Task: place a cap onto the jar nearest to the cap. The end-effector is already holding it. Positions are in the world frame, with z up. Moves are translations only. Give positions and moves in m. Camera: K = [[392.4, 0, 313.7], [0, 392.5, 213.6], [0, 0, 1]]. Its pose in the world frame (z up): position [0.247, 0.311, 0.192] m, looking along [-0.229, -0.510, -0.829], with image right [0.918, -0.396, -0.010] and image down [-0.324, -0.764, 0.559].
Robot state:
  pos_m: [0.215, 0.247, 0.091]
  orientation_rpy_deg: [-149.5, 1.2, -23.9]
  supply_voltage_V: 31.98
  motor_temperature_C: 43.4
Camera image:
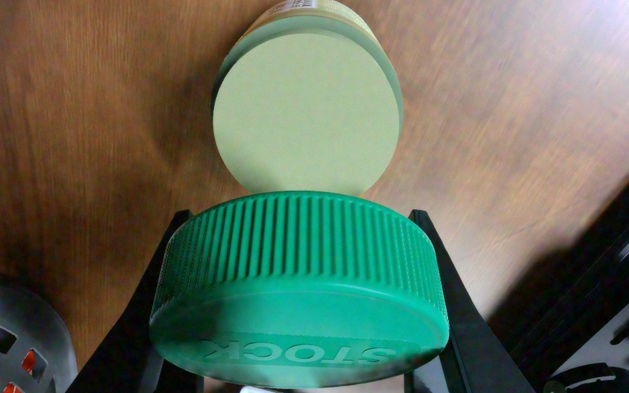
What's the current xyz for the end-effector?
[0.215, 0.247, 0.091]
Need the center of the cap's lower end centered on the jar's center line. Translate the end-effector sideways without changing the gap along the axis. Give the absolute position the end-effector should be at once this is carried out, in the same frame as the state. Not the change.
[0.223, 0.266, 0.091]
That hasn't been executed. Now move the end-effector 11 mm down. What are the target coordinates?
[0.215, 0.247, 0.080]
